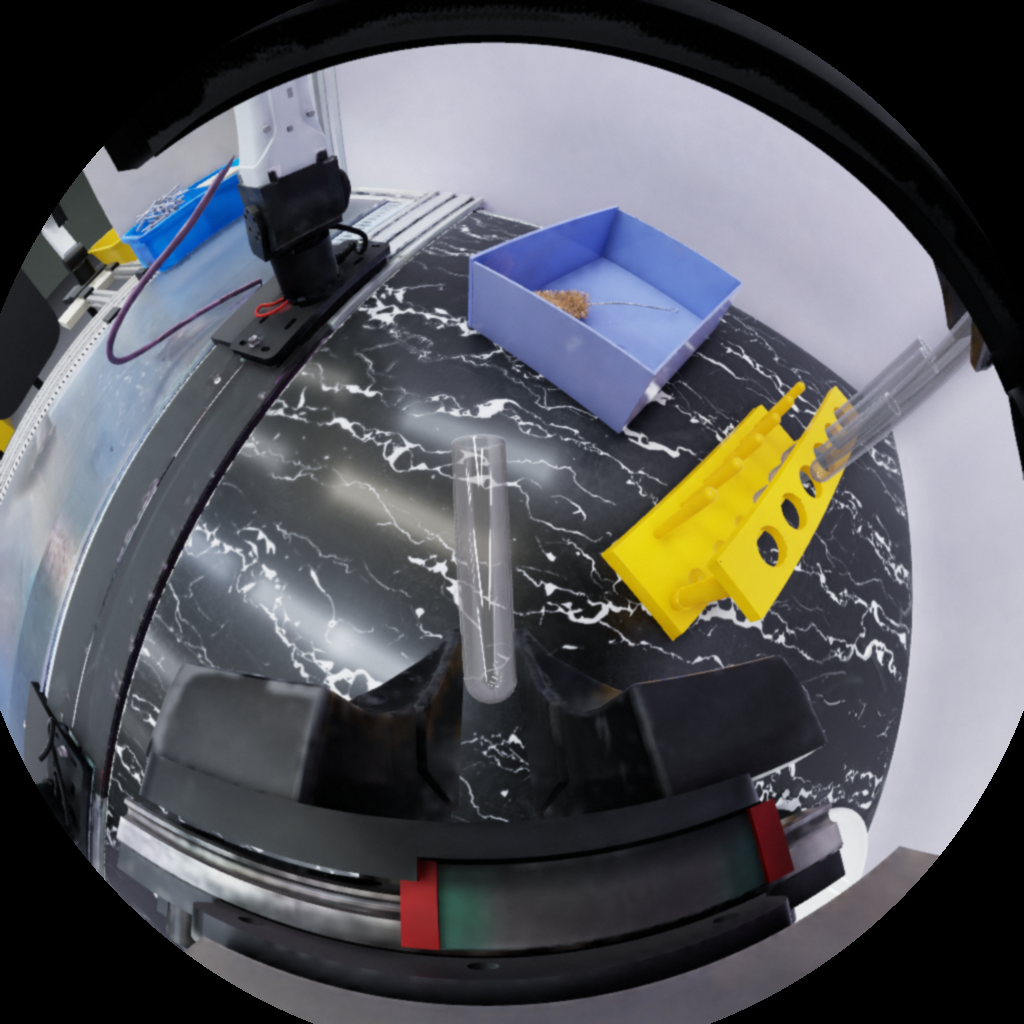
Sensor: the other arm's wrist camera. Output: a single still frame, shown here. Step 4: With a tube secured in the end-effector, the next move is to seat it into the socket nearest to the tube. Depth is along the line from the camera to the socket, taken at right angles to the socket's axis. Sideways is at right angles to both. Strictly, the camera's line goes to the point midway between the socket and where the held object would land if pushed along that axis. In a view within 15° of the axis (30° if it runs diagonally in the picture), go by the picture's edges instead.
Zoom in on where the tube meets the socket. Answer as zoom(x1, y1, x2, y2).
zoom(770, 420, 870, 520)
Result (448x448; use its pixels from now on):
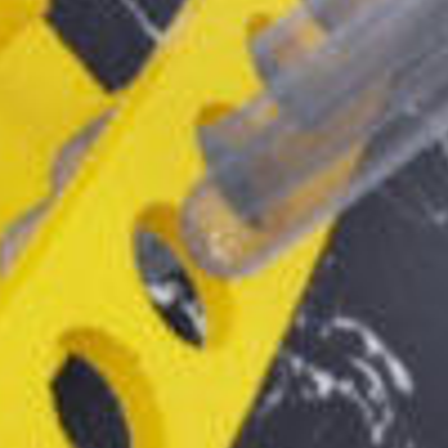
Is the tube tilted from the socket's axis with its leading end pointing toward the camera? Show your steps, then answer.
If it were straight, the tube would be seen about 57° from end-on
It's seen about 54° from end-on
Its rear end leans 57 - 54 = 3° toward the camera, so its leading end points away from the camera
=> No
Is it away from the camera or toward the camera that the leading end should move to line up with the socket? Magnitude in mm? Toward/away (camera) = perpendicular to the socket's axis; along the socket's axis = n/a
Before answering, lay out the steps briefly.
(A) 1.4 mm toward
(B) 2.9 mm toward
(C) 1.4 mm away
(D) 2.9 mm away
Leading end at (194, 249), socket at (185, 275)
Gap along the axis ≈ 1.7 mm
Pushed straight in, it lands at (186, 255)
Its miss has a component of 10.7 px away from the camera
Scale that way ≈ 3.74 px/mm
Offset = 10.7 / 3.74 = 2.9 mm
=> B
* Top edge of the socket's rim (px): (146, 205)
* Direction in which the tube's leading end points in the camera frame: [-0.03, 0.38, 0.92]
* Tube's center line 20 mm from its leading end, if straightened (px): (291, 183)
